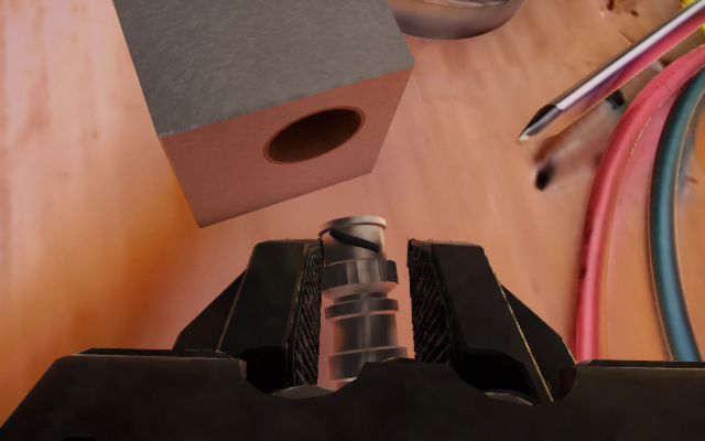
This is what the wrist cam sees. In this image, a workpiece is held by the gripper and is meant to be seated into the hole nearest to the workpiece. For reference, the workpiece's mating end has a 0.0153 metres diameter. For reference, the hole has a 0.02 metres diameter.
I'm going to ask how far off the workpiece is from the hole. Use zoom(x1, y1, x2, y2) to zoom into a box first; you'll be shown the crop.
zoom(150, 50, 510, 410)
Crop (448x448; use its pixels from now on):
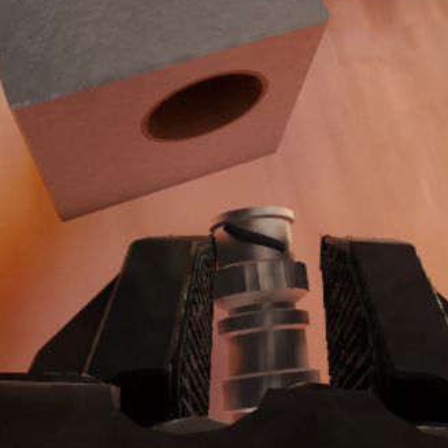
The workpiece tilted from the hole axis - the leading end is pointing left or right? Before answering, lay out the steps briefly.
Leading end at [251, 218]
20 mm back along its center line: [266, 350]
If it were straight, that would be at [301, 341]
The difference has a component of 35.5 px left
At about 6.85 px/mm, that's 35.5 / 6.85 = 5.2 mm
Its rear end leans asin(5.2 / 20) = 15° that way, so its leading end points right
Final answer: Right
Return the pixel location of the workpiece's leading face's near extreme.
[246, 207]
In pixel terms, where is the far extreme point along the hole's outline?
[214, 130]
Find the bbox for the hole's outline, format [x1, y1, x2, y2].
[146, 73, 263, 139]
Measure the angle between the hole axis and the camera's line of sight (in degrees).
67°
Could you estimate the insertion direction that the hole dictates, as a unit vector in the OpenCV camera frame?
[-0.37, -0.90, 0.24]
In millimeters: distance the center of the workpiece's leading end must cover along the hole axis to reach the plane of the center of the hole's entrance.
19.9 mm
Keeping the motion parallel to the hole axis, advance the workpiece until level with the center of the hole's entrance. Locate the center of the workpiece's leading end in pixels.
[205, 106]
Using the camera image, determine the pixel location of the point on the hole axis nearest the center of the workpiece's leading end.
[251, 219]
